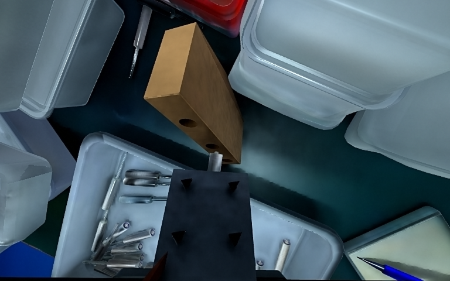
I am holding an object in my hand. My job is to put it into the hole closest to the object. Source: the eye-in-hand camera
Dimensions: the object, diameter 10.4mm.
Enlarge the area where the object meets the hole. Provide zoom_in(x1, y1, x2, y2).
zoom_in(160, 110, 260, 210)
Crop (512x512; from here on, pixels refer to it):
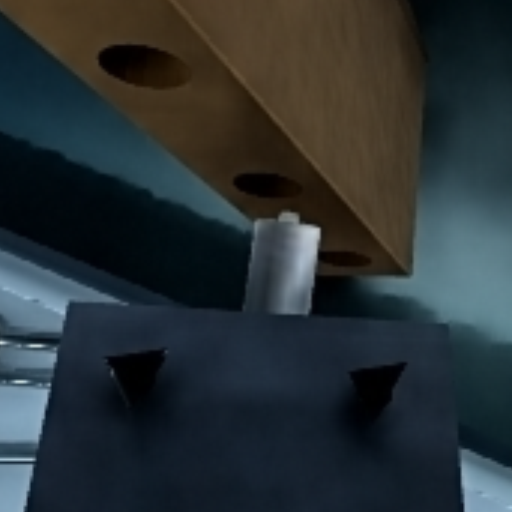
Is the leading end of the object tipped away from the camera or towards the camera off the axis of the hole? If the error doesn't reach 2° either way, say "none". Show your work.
Leading end at (289,212)
10 mm back along its center line: (281,273)
If it were straight, that would be at (282,272)
The difference has a component of 4.0 px away from the camera
At about 1.6 px/mm, that's 4.0 / 1.6 = 2.5 mm
Its back end leans asin(2.5 / 10) = 14° that way, so its leading end points towards the camera
Answer: Towards
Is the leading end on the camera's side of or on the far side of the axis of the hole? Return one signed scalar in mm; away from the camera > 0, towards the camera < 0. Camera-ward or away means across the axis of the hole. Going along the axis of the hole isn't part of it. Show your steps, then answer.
Leading end at (289,212), hole at (267,186)
Gap along the axis ≈ 2.4 mm
Pushed straight in, it lands at (291,198)
Its miss has a component of 9.0 px away from the camera
Scale that way ≈ 2.09 px/mm
Offset = 9.0 / 2.09 = 4.3 mm
Answer: 4.3
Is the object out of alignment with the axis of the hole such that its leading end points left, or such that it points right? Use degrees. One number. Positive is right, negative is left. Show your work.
Leading end at (289,212)
10 mm back along its center line: (281,273)
If it were straight, that would be at (282,272)
The difference has a component of 0.6 px left
At about 6.3 px/mm, that's 0.6 / 6.3 = 0.1 mm
Its back end leans asin(0.1 / 10) = 1° that way, so its leading end points right
Answer: 1
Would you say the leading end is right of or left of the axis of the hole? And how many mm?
4.0 mm right
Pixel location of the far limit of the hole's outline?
(266,197)
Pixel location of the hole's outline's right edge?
(303,190)
